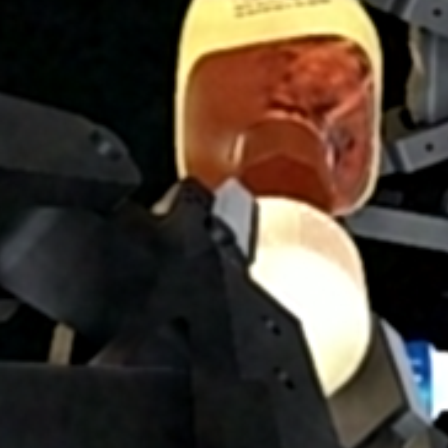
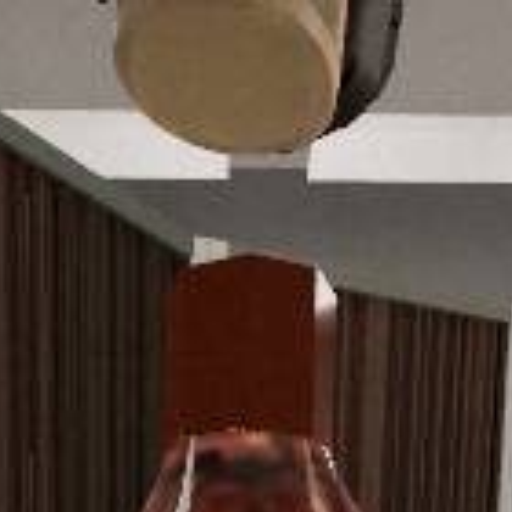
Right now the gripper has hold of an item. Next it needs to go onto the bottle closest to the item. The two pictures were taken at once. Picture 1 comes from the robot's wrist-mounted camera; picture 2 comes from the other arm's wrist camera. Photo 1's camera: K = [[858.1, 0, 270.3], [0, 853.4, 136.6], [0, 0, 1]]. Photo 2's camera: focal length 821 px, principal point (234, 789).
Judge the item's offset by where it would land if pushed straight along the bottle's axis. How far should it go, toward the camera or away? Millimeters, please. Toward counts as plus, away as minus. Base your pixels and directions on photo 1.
+4.0 mm
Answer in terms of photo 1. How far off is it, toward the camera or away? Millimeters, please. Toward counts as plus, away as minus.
-4.0 mm
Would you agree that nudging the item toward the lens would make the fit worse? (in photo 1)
No
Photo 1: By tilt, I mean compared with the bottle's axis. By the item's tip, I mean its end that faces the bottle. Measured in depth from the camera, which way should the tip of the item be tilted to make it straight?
Toward the camera
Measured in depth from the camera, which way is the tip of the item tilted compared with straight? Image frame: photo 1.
Away from the camera
